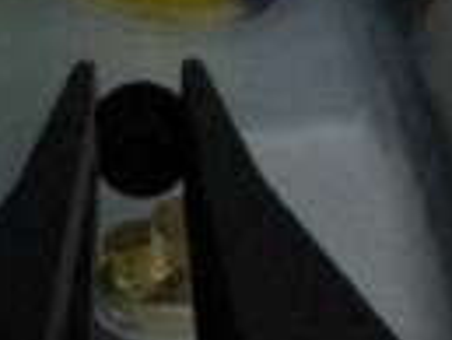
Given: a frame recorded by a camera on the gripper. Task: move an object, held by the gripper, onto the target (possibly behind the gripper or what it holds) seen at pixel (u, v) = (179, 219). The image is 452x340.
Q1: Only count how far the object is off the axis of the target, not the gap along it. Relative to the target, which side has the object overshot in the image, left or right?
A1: Left

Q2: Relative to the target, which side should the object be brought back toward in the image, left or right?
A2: Right

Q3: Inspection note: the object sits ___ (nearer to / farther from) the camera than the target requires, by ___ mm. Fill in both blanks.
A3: Nearer to, 2.2 mm

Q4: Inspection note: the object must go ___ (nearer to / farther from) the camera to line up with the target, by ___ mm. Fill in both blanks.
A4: Farther from, 2.2 mm

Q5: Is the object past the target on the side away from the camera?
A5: No

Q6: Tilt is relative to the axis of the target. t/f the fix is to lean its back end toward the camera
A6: true

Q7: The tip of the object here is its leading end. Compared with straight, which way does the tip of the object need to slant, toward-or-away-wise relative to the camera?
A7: Away from the camera
